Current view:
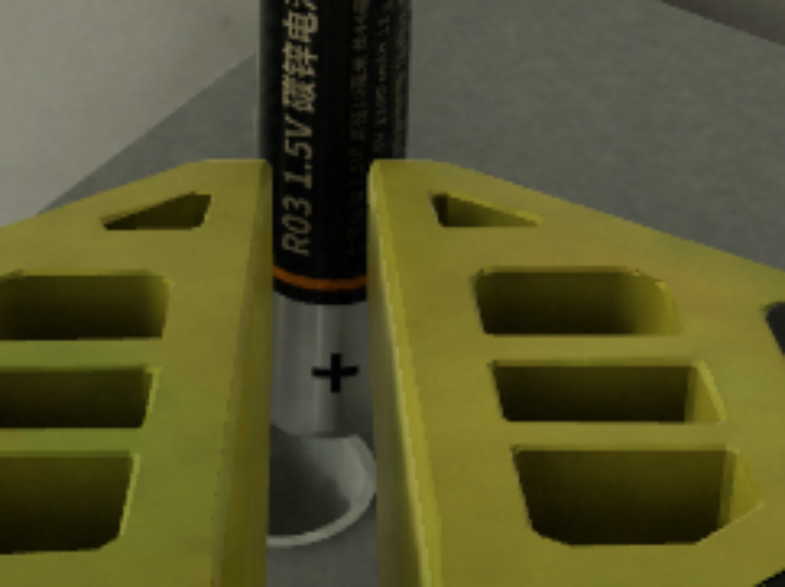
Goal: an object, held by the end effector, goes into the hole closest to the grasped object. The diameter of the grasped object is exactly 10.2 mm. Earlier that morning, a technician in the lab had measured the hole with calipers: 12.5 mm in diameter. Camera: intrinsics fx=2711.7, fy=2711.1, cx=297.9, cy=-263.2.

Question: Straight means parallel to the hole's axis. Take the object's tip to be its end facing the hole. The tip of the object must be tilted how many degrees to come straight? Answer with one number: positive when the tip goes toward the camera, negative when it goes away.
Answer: -3°

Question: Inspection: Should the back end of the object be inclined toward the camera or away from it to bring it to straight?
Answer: The back end should be inclined 3° toward the camera.

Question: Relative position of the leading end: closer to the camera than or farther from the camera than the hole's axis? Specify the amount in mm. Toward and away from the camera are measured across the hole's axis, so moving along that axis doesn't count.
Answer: 0.0 mm

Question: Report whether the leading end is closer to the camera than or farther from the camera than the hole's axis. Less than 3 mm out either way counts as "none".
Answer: none

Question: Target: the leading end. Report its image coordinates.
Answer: x=324, y=411

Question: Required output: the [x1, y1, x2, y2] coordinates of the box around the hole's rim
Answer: [189, 416, 363, 536]

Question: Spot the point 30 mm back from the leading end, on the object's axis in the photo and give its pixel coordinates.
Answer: x=333, y=39

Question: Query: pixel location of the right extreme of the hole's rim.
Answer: x=364, y=475

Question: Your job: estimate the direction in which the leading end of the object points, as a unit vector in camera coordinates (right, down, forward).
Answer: [-0.02, 0.92, 0.40]

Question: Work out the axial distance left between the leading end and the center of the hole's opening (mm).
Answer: 5.8 mm

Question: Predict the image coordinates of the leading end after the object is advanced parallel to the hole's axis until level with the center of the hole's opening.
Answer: x=323, y=474

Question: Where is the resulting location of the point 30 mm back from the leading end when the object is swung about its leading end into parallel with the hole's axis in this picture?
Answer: x=329, y=53
